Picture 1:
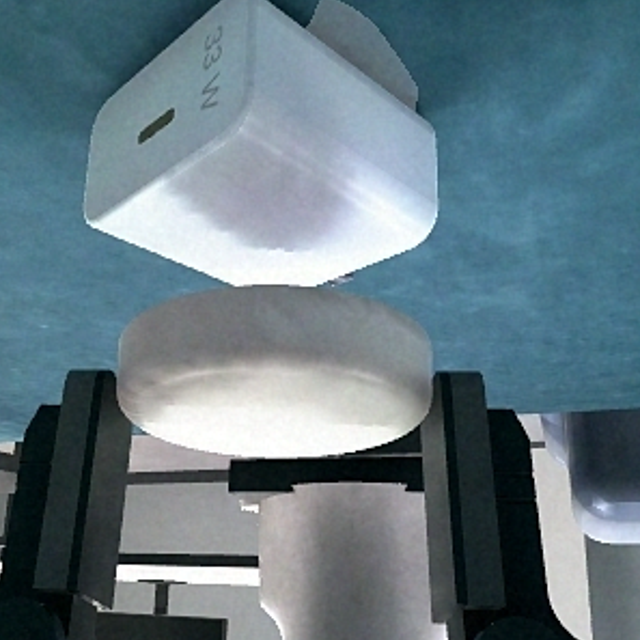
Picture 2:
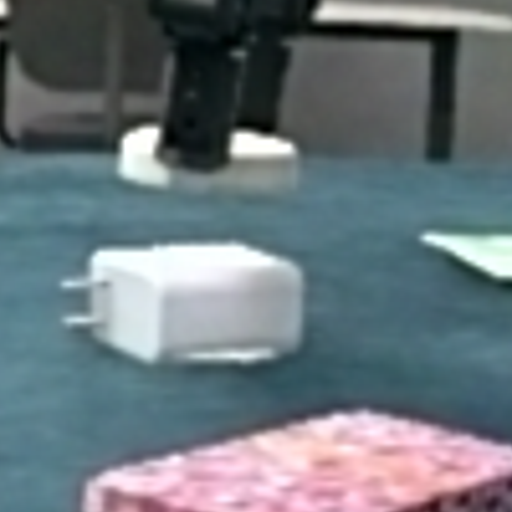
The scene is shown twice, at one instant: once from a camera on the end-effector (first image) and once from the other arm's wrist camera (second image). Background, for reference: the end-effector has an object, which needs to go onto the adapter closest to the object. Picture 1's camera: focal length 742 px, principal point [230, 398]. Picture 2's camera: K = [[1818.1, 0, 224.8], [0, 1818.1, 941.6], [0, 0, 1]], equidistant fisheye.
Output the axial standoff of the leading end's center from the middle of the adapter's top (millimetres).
26 mm

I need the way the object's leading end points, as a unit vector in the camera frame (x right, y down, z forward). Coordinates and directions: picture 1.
[0.04, -0.94, 0.33]

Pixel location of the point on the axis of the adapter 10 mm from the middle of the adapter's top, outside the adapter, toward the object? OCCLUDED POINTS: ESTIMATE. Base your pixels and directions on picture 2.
[196, 227]

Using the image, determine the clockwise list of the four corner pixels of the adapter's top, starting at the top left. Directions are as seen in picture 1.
[85, 229], [232, 130], [428, 244], [272, 304]

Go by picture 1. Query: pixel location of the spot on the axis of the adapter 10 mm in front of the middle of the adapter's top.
[254, 283]

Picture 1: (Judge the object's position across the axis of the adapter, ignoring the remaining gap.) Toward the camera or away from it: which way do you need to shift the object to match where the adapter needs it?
Away

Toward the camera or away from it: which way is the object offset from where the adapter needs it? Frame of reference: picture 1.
Toward

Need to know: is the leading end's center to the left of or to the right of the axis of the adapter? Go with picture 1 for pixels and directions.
right

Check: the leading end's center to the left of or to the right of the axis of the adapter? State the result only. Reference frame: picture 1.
right

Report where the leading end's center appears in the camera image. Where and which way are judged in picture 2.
[208, 179]

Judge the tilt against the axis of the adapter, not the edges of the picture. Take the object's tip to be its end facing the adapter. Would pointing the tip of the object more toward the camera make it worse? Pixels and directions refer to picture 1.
No

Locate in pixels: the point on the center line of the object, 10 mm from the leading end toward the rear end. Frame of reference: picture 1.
[272, 408]

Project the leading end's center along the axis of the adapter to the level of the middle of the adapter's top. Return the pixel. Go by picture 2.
[206, 260]

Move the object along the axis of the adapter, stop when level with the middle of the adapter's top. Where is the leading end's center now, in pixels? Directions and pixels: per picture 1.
[277, 224]

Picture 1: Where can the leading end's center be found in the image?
[273, 355]

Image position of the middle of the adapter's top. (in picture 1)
[256, 237]

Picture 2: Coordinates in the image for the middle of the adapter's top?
[195, 257]
